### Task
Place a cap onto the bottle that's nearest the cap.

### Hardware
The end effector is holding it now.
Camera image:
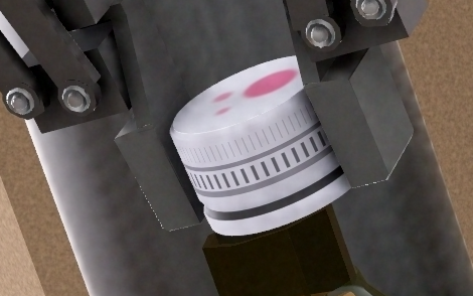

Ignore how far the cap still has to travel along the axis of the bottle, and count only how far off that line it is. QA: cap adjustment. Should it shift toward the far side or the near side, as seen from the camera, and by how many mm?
Far side, 6.6 mm
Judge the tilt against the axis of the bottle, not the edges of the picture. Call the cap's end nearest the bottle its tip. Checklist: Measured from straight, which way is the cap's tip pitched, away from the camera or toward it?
The tip is pitched 9° away from the camera.
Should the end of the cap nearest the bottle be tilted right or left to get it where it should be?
left
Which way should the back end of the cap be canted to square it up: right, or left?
It should be canted right.
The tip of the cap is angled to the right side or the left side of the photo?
It is angled to the right side.
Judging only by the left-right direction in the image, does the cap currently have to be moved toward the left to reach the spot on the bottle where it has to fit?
Yes
